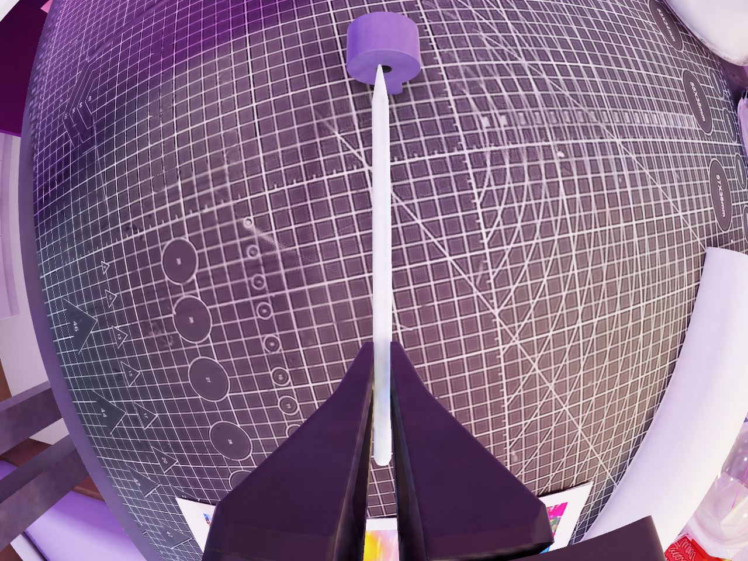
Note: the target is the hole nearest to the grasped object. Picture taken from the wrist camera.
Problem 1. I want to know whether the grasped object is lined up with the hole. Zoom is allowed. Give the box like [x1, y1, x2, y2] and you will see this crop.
[320, 20, 430, 130]
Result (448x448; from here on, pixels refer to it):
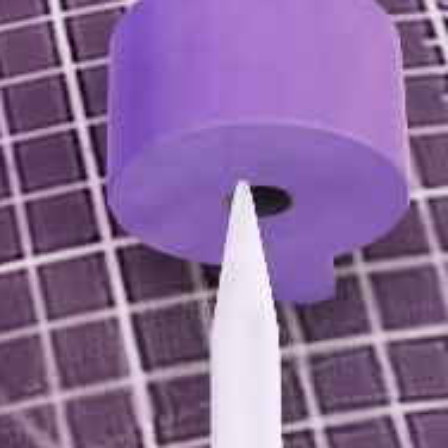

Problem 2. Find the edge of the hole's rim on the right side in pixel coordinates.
x=292, y=201

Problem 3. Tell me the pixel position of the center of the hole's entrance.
x=259, y=201

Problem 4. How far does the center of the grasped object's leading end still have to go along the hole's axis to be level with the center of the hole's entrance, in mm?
3.0 mm

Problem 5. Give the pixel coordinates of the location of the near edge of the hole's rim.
x=259, y=185

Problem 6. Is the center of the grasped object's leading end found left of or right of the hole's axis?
left

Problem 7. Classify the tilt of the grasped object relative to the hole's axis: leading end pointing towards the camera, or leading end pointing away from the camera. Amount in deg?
7° away

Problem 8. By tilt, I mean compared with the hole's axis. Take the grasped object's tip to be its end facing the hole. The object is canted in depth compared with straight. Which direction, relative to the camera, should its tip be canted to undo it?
Toward the camera

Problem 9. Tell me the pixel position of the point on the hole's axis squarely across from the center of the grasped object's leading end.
x=260, y=225

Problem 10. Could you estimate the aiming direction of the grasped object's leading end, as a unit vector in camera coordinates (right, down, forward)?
[-0.01, -1.00, 0.01]

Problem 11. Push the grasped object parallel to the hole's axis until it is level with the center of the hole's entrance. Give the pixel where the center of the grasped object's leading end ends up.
x=241, y=158

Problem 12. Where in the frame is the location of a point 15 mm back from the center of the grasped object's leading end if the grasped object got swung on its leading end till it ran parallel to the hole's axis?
x=245, y=311

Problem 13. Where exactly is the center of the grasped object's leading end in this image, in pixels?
x=242, y=182

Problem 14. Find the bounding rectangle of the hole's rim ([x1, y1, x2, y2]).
[227, 185, 291, 217]

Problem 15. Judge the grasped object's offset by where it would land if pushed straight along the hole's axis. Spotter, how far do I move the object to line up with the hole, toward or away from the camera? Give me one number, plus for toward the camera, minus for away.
-8.9 mm

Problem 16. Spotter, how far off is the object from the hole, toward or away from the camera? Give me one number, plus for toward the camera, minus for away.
+8.9 mm

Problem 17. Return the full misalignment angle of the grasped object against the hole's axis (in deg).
7
